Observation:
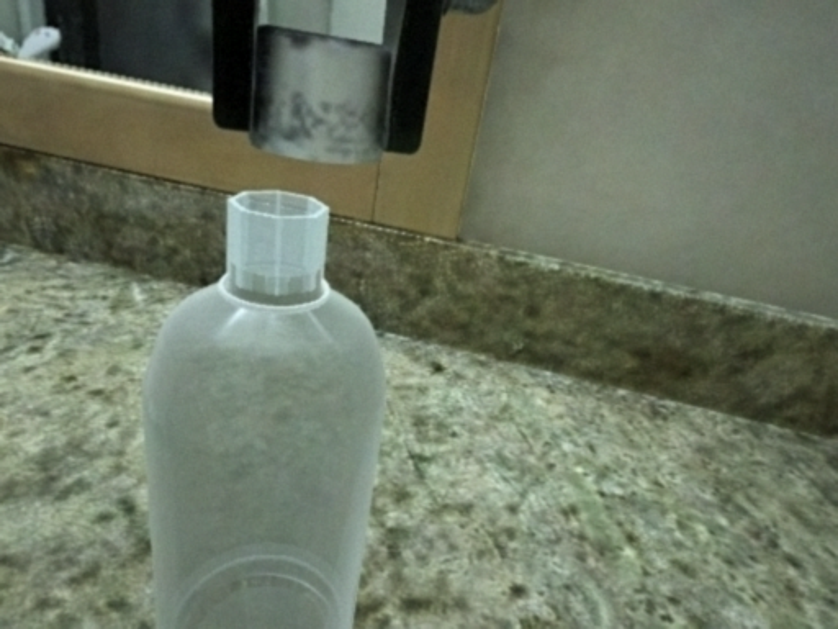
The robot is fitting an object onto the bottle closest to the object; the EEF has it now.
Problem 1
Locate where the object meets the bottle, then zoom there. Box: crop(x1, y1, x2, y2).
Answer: crop(170, 0, 500, 330)
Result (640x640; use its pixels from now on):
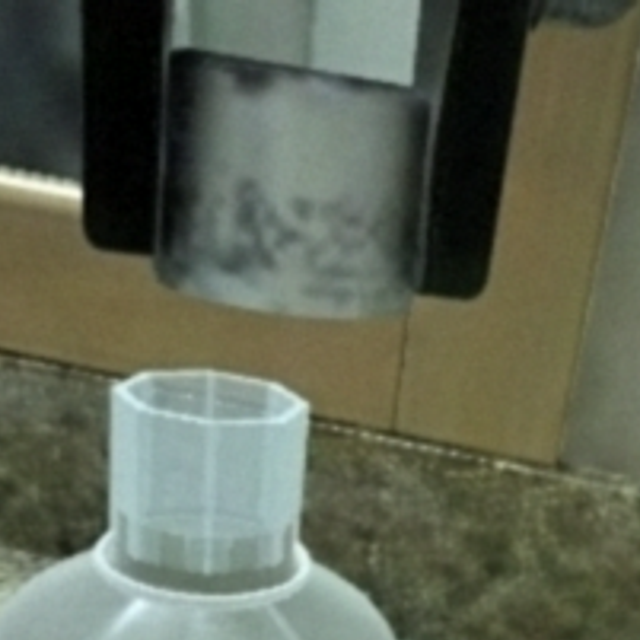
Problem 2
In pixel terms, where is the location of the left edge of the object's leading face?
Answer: (150, 271)
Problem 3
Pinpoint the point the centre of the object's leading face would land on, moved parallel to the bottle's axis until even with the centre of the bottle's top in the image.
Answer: (274, 418)
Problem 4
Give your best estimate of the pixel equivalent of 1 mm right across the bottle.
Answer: 8.5
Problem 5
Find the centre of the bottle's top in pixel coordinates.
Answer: (213, 394)
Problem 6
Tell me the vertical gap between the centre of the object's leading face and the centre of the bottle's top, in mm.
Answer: 15
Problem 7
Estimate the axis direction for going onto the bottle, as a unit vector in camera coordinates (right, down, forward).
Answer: [-0.16, 0.89, 0.43]
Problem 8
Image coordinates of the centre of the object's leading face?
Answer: (284, 288)
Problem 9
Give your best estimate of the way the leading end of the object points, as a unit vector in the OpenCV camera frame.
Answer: [-0.16, 0.90, 0.41]
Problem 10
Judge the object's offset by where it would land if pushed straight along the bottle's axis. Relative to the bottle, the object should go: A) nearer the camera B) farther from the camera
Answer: B
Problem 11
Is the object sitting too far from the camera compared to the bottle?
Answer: No
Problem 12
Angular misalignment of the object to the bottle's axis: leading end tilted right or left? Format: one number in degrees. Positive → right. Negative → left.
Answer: 0
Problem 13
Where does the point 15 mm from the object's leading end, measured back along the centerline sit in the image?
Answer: (296, 143)
